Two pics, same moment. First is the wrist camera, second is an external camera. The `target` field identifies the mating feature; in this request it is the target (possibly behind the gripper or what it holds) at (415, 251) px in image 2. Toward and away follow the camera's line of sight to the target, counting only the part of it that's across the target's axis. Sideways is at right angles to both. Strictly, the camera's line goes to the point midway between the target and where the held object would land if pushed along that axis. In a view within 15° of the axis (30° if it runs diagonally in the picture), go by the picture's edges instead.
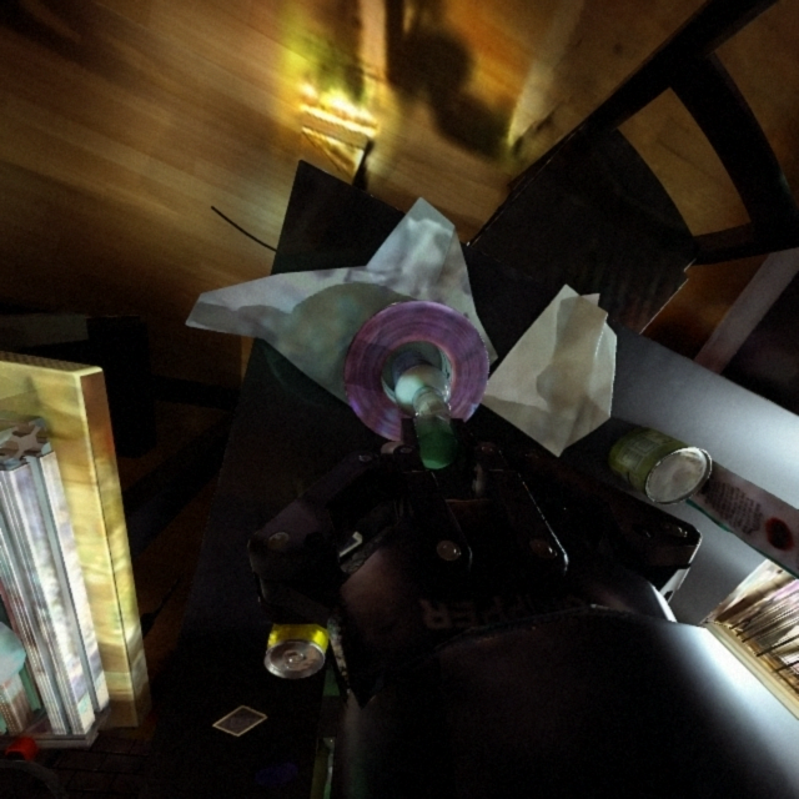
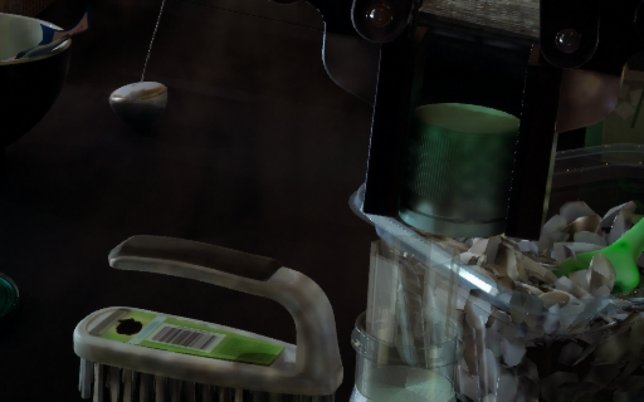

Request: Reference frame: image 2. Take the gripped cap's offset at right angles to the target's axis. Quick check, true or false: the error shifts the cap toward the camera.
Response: False

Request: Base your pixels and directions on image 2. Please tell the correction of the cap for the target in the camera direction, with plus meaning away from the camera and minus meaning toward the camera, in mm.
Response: -1.6 mm

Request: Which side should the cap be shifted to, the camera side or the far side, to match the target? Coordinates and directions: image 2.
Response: The camera side, 1.6 mm.

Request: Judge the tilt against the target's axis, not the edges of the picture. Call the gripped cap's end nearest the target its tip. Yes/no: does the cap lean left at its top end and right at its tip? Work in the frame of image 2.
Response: no

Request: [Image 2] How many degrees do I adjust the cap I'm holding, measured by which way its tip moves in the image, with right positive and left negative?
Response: 2°

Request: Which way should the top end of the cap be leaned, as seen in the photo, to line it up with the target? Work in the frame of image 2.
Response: Left

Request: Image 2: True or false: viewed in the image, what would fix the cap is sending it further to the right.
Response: False

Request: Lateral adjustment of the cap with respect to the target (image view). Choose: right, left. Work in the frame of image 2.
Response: Left
